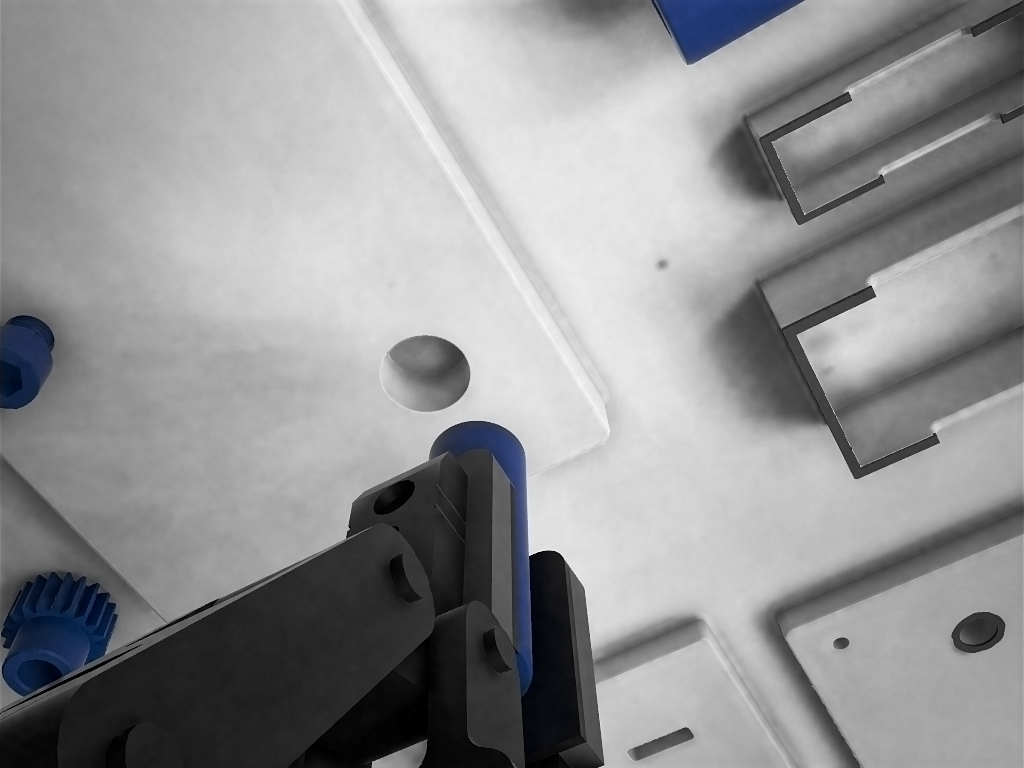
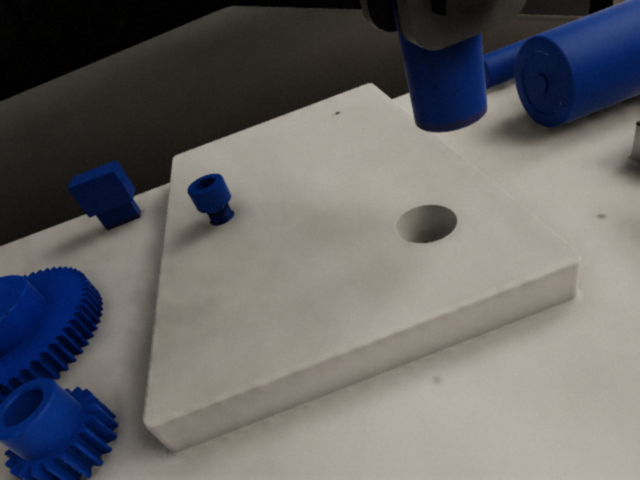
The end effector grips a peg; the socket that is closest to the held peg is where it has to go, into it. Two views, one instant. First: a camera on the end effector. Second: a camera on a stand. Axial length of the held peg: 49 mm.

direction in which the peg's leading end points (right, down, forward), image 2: [0.30, 0.75, 0.58]
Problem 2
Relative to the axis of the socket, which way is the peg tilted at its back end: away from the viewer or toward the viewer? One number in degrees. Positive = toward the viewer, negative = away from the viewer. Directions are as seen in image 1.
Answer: 0
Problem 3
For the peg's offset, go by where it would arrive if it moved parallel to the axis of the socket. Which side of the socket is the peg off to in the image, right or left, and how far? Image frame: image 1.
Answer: Right, 9.5 mm
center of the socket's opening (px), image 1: (425,374)
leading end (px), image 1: (477,459)
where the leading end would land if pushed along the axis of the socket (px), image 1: (475,367)
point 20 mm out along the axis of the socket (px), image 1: (422,433)
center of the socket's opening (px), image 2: (425,222)
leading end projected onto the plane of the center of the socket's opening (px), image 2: (461,217)
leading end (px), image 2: (450,116)
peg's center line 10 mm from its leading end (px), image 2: (444,74)
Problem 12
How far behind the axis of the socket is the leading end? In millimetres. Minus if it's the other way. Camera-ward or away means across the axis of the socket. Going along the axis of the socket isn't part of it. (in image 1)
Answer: -1.8
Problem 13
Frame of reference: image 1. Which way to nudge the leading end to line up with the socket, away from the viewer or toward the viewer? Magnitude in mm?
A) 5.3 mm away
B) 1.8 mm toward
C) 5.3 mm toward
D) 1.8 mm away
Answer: D
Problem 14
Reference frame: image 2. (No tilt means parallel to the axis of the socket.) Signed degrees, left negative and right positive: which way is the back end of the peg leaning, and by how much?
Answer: -2°
